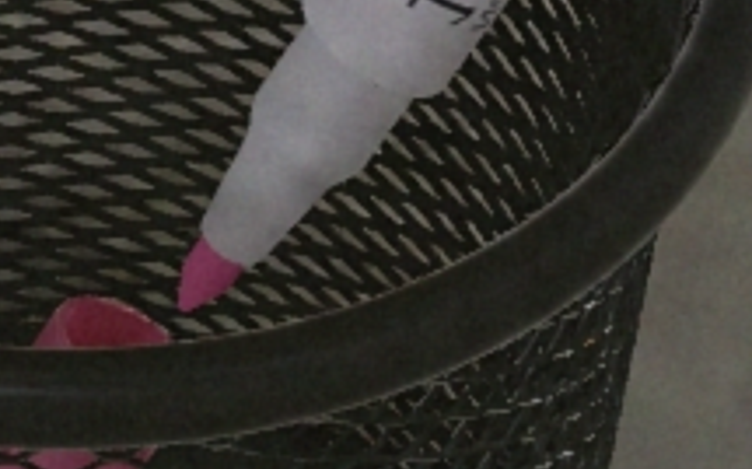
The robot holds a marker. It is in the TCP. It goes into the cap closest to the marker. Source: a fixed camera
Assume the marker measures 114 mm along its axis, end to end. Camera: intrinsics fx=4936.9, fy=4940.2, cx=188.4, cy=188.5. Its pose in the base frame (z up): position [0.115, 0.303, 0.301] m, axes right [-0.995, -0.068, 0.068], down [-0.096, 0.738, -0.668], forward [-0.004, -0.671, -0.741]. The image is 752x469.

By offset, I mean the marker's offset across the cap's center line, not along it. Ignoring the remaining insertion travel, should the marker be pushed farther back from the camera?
No.
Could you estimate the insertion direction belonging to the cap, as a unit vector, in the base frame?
[0.43, 0.23, -0.87]
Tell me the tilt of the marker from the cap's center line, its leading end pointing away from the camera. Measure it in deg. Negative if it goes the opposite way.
0
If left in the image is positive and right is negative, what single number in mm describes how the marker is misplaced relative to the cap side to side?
-1 mm
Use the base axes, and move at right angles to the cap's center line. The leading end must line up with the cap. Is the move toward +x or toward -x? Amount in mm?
+x, 1 mm
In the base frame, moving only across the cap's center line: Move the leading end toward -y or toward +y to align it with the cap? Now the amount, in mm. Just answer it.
0 mm
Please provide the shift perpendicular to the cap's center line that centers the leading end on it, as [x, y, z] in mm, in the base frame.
[1.4, 0.1, 0.7]
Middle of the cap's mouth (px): [126, 351]
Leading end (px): [183, 307]
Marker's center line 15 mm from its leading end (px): [299, 144]
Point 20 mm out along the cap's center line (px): [279, 135]
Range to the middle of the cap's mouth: 32.8 cm
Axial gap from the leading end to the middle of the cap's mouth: 5 mm
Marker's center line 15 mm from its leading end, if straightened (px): [299, 144]
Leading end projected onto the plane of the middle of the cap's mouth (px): [146, 359]
